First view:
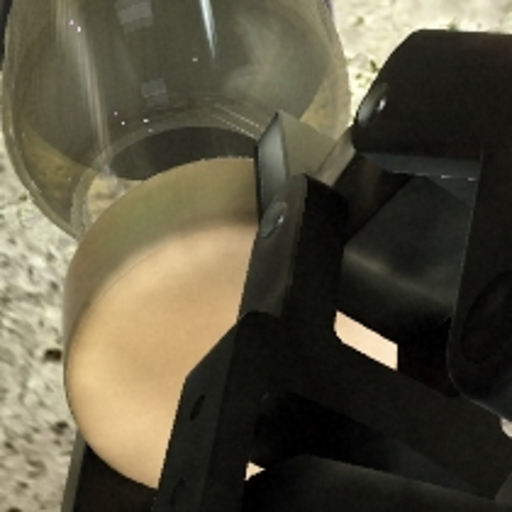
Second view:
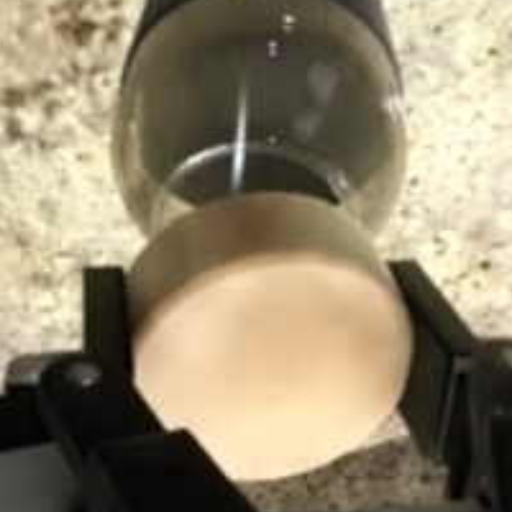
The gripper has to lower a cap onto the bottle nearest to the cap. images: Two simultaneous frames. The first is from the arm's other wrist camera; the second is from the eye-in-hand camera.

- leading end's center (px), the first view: x=219, y=295
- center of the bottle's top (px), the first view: x=192, y=214
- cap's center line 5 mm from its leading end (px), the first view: x=224, y=312
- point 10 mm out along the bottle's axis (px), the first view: x=198, y=254
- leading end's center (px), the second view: x=252, y=305
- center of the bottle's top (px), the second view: x=253, y=232
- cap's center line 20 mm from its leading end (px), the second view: x=271, y=377
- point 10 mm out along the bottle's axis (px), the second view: x=251, y=263
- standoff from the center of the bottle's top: 19.2 mm
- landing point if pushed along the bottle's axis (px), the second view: x=256, y=243
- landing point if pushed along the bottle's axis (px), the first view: x=207, y=216
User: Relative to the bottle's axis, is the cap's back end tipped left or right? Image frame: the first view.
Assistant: right
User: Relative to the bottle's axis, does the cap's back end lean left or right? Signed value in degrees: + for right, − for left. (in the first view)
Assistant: 3
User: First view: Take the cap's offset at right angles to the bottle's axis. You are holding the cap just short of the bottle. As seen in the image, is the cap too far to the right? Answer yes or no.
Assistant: Yes
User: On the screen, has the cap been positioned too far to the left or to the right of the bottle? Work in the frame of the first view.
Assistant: It has been positioned too far to the right.
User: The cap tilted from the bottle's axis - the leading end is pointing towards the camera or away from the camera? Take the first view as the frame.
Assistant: away
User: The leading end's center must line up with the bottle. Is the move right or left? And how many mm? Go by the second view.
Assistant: left, 0.7 mm
